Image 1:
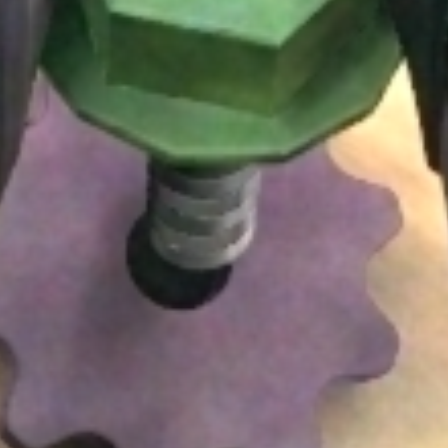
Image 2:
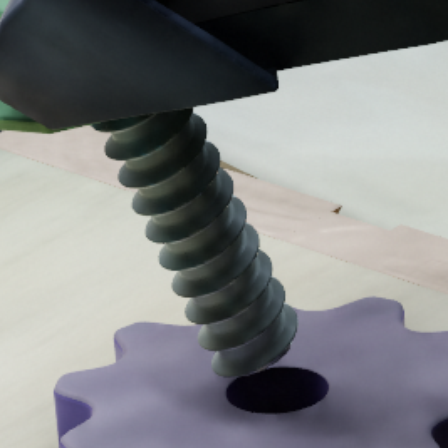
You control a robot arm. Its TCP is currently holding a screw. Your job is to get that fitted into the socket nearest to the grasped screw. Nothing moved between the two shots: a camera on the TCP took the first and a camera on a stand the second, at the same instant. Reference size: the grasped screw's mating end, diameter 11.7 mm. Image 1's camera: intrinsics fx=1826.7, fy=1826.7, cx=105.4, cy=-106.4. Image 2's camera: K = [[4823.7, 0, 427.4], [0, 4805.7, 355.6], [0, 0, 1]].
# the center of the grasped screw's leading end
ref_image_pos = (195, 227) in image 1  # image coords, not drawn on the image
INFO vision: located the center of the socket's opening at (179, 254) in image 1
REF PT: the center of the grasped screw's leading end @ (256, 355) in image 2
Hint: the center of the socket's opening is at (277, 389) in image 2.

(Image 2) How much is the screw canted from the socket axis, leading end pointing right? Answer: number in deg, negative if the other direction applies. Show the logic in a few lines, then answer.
Leading end at (256, 355)
30 mm back along its center line: (158, 153)
If it were straight, that would be at (237, 121)
The difference has a component of 81.6 px left
At about 8.81 px/mm, that's 81.6 / 8.81 = 9.3 mm
Its tail end leans asin(9.3 / 30) = 18° that way, so its leading end points right
So: 18
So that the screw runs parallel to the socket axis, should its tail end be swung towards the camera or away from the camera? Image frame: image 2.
away
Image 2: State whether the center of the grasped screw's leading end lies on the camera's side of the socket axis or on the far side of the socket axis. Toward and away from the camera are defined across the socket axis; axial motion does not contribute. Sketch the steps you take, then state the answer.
Image 2: leading end at (256, 355), socket at (277, 389)
Image 1: leading end at (195, 227), socket at (179, 254)
Let g be the gap along the axis, d the offset away from image 2's camera, and s the offset to the right in image 2
s ≈ -2.1 mm
In image 2 it looks 4.1 mm out along the axis: 0.89 g + 0.45 d = 4.1
In image 1 it looks 3.1 mm out along the axis: 0.26 g + 0.84 d - 0.48 s = 3.1
Solving: g = 4.0 mm, d = 1.3 mm
So: far side
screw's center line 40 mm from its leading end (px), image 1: (209, 27)
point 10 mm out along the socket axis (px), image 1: (198, 239)
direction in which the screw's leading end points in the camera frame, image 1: [0.01, 0.60, 0.80]
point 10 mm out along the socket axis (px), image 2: (271, 312)
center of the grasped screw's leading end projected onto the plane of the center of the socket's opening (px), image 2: (258, 386)
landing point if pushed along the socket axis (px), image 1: (187, 234)
